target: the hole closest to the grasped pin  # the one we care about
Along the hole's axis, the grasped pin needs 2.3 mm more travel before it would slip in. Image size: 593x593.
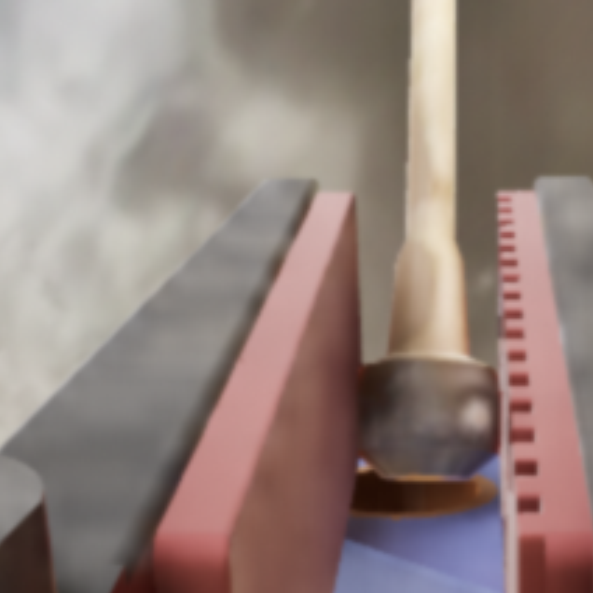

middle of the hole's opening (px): (399, 490)
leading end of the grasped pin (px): (426, 479)
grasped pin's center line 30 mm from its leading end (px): (432, 119)
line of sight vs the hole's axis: 73°
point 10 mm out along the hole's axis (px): (398, 375)
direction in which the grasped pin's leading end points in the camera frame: [-0.02, 1.00, -0.06]
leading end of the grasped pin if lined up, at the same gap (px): (399, 464)
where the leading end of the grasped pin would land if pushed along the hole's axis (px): (426, 505)
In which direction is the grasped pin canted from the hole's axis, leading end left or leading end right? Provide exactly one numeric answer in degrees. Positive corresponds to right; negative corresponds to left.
-2
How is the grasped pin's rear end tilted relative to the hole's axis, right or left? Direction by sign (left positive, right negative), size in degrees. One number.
-2
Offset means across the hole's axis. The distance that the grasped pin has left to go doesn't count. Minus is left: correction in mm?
-2.3 mm
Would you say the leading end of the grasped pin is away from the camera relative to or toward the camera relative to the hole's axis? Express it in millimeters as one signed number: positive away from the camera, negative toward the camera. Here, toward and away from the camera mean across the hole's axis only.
-4.5
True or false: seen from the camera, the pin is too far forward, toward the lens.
True
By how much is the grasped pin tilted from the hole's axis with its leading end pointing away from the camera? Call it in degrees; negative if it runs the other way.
-20
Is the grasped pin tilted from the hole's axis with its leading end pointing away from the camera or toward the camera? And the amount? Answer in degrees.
toward, 20°
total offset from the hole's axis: 5.1 mm
